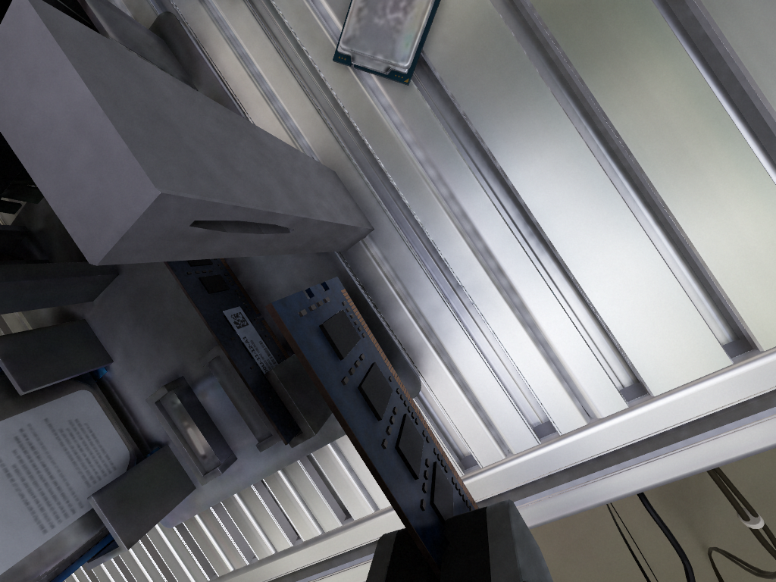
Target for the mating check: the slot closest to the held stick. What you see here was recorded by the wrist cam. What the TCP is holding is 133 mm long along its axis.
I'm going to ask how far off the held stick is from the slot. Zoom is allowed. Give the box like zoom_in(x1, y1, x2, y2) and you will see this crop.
zoom_in(70, 142, 510, 582)
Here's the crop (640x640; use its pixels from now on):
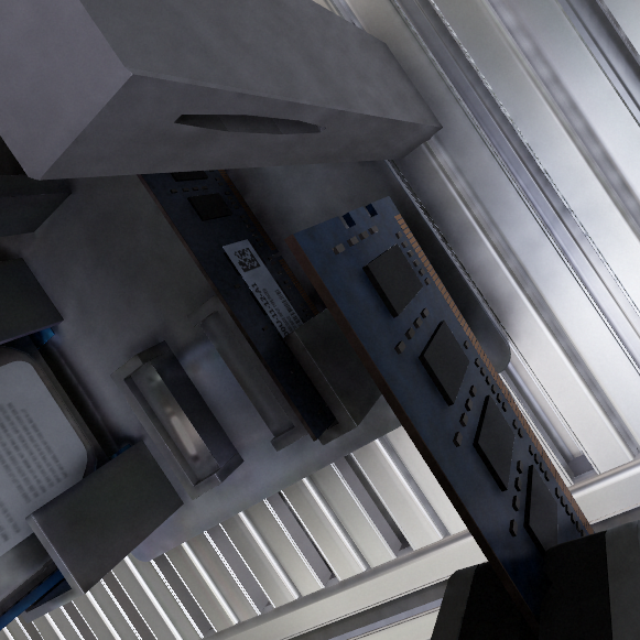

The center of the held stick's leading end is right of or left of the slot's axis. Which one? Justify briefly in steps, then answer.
Leading end at [348, 212], slot at [267, 125]
Gap along the axis ≈ 17.7 mm
Pushed straight in, it lands at [282, 116]
Its miss has a component of 17.9 px right
Scale that way ≈ 6.81 px/mm
Offset = 17.9 / 6.81 = 2.6 mm
So: Right

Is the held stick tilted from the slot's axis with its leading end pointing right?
Yes

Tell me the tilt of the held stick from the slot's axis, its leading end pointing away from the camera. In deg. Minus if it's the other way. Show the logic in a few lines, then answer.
If it were straight, the held stick would be seen about 81° from end-on
It's seen about 85° from end-on
Its back end leans 85 - 81 = 4° farther from the camera, so its leading end points closer to the camera
So: -4

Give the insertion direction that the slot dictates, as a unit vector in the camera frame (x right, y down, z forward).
[-0.56, -0.83, 0.01]

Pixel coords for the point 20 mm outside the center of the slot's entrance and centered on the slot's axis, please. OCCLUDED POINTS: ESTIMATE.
[341, 234]

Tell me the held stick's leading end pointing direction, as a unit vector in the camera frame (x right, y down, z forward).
[-0.51, -0.86, -0.06]

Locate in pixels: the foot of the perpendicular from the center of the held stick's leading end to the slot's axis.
[333, 222]

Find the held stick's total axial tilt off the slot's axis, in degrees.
5°
